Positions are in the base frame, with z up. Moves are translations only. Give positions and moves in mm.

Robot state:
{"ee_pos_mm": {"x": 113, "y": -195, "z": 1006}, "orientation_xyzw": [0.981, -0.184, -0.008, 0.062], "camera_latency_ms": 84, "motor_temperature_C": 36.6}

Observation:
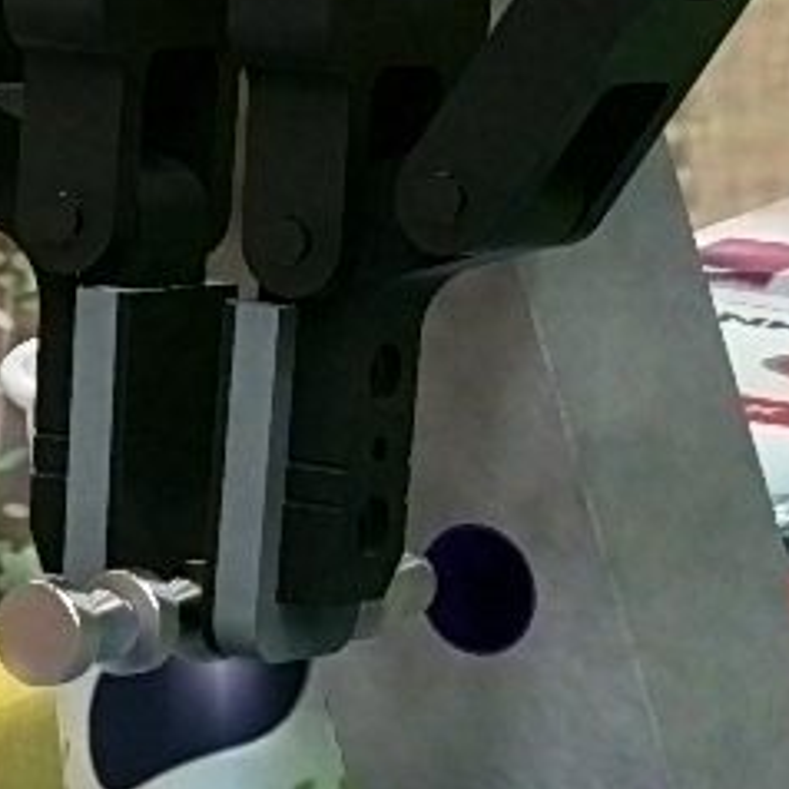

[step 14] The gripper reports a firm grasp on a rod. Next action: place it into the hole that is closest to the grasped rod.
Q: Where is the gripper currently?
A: {"x": 113, "y": -195, "z": 1006}
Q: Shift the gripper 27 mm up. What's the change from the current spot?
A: {"x": 0, "y": 0, "z": 27}
